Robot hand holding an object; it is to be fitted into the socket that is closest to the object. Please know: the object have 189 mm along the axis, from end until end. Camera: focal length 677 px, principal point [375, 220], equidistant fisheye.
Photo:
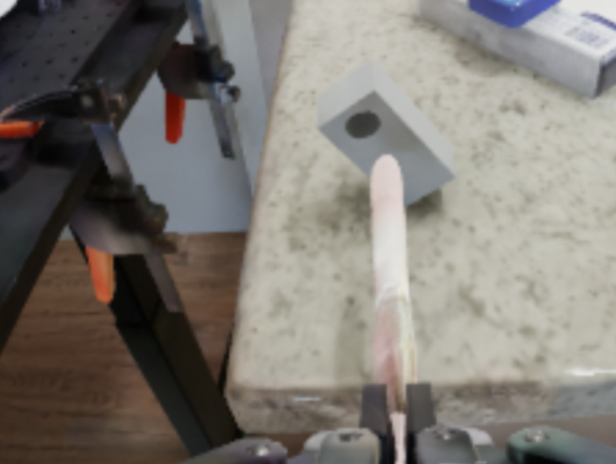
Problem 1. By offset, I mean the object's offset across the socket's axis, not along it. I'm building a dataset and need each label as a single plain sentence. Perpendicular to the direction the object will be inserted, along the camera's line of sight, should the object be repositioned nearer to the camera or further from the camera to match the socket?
It should be repositioned nearer to the camera.
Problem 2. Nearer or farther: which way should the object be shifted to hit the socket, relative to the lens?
Nearer
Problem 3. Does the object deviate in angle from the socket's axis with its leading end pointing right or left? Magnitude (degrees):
1° right
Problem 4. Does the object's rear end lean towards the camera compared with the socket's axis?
yes
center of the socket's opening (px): [362, 125]
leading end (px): [385, 160]
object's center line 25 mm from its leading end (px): [387, 201]
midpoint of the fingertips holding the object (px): [397, 418]
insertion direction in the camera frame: [-0.03, -0.70, 0.72]
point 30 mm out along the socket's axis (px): [364, 172]
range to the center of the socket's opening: 27.9 cm
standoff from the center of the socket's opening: 18.2 mm
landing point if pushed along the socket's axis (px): [383, 132]
